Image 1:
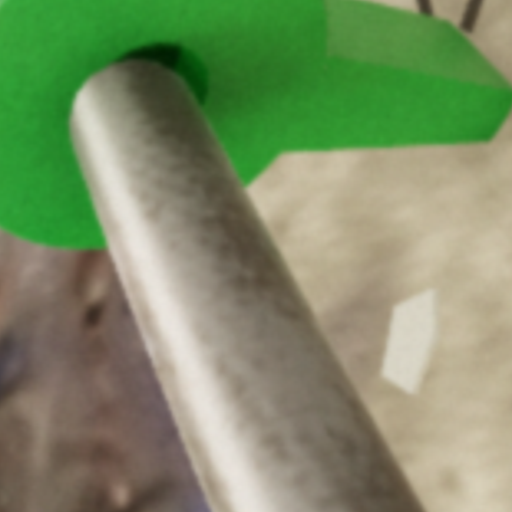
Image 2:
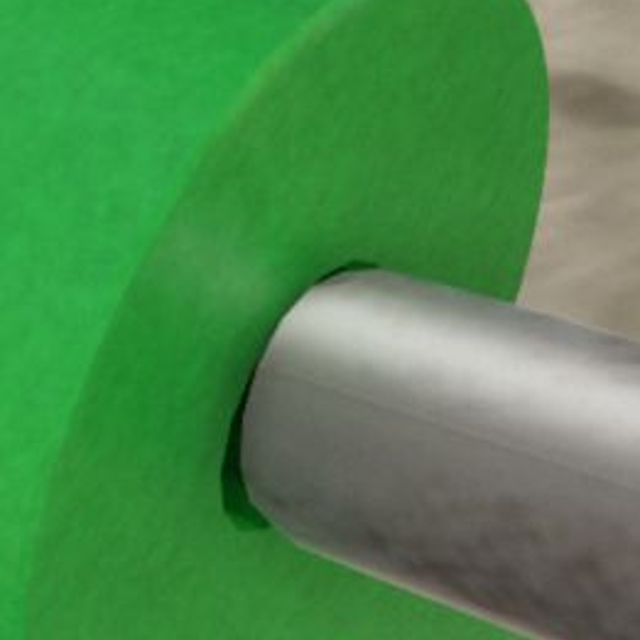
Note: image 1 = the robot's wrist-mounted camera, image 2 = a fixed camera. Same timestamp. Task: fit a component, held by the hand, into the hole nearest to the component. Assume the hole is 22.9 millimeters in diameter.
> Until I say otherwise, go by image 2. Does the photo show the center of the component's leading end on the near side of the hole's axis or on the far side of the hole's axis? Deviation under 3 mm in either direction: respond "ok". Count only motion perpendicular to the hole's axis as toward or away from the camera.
near side
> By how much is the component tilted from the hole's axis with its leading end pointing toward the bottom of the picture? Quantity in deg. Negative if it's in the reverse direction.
+6
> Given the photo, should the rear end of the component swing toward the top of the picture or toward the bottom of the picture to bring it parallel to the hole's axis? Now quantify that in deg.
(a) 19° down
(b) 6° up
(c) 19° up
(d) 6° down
d
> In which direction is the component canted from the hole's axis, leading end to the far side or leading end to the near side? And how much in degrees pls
7° to the far side
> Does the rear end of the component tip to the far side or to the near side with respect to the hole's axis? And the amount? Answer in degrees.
7° to the near side
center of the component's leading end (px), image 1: (128, 110)
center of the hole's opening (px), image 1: (147, 98)
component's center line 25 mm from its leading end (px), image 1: (168, 197)
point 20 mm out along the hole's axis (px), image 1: (192, 171)
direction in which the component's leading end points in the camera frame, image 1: [-0.37, -0.59, 0.72]
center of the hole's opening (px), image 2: (308, 397)
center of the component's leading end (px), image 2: (319, 399)
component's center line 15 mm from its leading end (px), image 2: (497, 459)
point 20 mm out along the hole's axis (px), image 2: (543, 509)
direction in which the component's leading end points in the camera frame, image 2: [-0.67, -0.27, 0.69]
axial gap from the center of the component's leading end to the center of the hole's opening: 2.7 mm
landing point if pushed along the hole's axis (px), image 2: (289, 385)
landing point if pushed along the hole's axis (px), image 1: (123, 101)
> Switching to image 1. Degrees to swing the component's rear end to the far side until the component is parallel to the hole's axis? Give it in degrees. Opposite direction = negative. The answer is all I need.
+9
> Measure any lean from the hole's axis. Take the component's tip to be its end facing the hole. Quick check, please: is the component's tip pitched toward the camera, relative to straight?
No
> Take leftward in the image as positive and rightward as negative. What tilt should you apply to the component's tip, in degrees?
3°
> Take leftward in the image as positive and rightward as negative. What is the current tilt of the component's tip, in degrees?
-3°
